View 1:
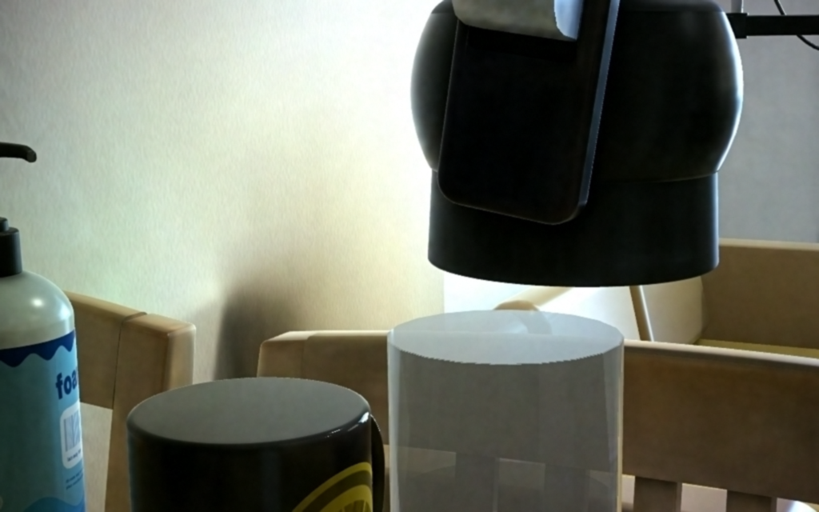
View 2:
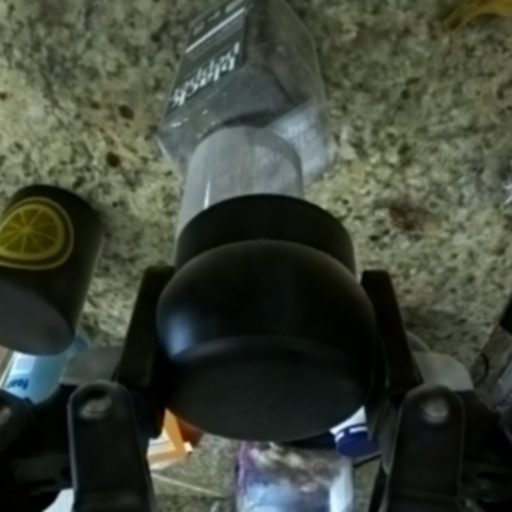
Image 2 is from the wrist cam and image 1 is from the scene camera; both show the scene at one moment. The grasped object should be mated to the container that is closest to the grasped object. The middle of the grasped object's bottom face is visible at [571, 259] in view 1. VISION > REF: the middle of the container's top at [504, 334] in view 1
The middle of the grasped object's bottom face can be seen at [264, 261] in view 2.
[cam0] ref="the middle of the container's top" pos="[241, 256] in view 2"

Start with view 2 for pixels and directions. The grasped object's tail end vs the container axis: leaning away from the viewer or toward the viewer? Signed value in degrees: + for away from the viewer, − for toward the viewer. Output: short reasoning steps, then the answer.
Leading end at [264, 261]
30 mm back along its center line: [263, 356]
If it were straight, that would be at [263, 357]
The difference has a component of 0.6 px toward the viewer
At about 2.29 px/mm, that's 0.6 / 2.29 = 0.3 mm
Its tail end leans asin(0.3 / 30) = 1° that way, so its leading end points away from the viewer
=> -1
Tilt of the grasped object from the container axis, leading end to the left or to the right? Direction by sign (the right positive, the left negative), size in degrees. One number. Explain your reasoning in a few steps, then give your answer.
Leading end at [264, 261]
30 mm back along its center line: [263, 356]
If it were straight, that would be at [263, 357]
The difference has a component of 0.5 px to the left
At about 4.41 px/mm, that's 0.5 / 4.41 = 0.1 mm
Its tail end leans asin(0.1 / 30) = 0° that way
=> 0
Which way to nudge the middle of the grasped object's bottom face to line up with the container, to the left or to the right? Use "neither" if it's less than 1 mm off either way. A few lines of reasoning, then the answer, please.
Leading end at [264, 261], container at [241, 256]
Gap along the axis ≈ 15.5 mm
Pushed straight on, it lands at [264, 221]
Its miss has a component of 22.1 px to the right
Scale that way ≈ 3.37 px/mm
Offset = 22.1 / 3.37 = 6.6 mm
=> Left
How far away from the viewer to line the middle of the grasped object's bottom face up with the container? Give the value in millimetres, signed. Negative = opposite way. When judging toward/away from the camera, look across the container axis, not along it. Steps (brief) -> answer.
View 2: leading end at [264, 261], container at [241, 256]
View 1: leading end at [571, 259], container at [504, 334]
Let g be the gap along the axis, d the offset away from view 2's camera, and s the offset to the right in view 2
s ≈ 6.6 mm
In view 2 it looks 1.2 mm out along the axis: 0.73 g + 0.68 d - 0.02 s = 1.2
In view 1 it looks 11.1 mm across the axis (right is positive): -0.92 d - 0.38 s = 11.1
Solving: g = 15.6 mm, d = -14.8 mm
=> 14.8
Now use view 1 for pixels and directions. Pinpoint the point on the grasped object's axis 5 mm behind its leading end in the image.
[571, 230]
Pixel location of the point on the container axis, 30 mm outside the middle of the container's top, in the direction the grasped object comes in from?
[504, 165]
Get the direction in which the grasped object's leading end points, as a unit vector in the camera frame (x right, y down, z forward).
[0.00, 0.99, 0.17]
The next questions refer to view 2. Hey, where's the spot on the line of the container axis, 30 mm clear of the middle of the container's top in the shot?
[237, 336]
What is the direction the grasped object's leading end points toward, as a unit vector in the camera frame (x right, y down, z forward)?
[0.04, -0.57, 0.82]
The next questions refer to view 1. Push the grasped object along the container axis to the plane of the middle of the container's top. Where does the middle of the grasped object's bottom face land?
[570, 350]
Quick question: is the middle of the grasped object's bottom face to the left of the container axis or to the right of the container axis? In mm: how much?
Right, 11.4 mm
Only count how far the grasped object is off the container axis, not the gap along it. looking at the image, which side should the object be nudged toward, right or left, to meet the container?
left
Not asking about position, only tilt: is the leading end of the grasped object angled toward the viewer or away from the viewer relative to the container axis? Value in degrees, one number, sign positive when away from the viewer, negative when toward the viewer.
0
